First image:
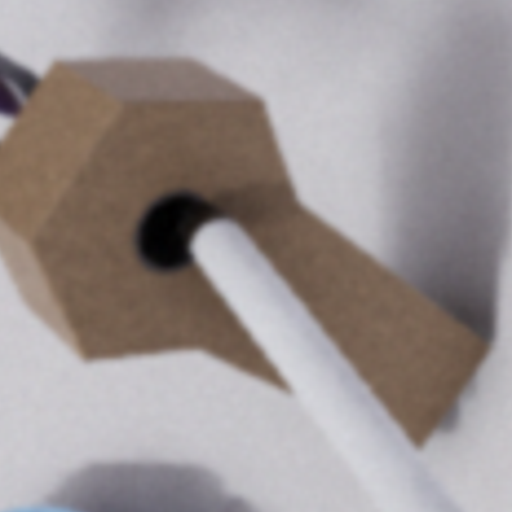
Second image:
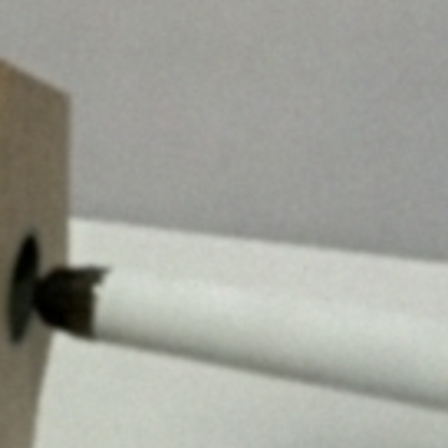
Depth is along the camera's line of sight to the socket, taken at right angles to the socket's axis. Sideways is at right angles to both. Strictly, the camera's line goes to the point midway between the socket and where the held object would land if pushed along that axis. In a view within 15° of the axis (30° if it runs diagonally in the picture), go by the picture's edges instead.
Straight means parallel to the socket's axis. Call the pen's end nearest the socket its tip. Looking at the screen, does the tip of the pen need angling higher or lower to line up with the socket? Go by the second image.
Lower
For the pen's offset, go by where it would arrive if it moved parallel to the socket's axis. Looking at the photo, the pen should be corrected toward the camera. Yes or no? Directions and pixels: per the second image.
Yes
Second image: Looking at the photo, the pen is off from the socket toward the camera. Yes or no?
No
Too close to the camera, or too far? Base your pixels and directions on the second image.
Too far.
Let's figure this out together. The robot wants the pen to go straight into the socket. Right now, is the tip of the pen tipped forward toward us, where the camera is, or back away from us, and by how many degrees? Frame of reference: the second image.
Back away from us, 10 degrees.
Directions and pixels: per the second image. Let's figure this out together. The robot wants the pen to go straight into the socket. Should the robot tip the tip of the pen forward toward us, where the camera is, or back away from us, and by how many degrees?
Forward toward us, 10 degrees.
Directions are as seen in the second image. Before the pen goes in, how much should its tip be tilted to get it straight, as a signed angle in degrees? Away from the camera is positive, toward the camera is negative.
-10°
